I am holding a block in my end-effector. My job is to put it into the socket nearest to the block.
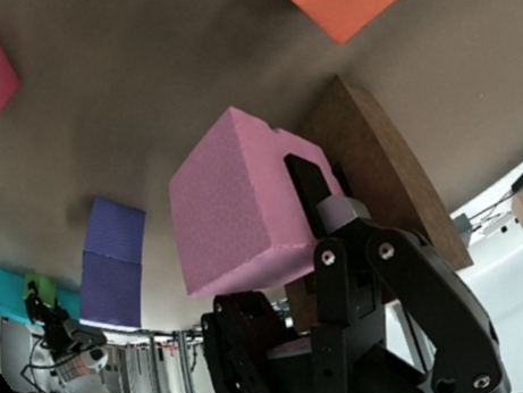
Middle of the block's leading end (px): (301, 218)
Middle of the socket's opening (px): (323, 231)
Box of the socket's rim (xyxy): [288, 159, 378, 296]
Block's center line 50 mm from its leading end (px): (230, 212)
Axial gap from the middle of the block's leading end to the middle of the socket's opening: 13 mm
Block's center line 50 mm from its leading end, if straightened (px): (214, 208)
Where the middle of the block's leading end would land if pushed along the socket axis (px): (320, 220)
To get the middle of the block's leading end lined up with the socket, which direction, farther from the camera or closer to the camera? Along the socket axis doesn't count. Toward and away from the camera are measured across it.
Closer
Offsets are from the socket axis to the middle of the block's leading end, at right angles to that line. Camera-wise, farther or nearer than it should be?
Farther
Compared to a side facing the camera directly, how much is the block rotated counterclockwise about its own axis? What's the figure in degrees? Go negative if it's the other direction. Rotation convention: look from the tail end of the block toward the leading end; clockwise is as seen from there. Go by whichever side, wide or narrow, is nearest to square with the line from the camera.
31.6
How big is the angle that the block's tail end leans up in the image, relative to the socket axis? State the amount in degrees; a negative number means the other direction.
-1.5
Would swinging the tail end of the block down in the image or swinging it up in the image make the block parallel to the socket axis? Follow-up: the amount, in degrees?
Up, 1.5°
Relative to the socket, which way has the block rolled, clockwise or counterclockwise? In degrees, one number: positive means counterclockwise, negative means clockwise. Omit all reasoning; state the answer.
-0.8
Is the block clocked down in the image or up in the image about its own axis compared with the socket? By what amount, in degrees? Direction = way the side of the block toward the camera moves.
Down, 0.8°
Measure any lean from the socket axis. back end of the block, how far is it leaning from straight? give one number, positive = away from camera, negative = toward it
-19.2°
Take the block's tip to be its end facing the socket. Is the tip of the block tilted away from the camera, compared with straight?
Yes
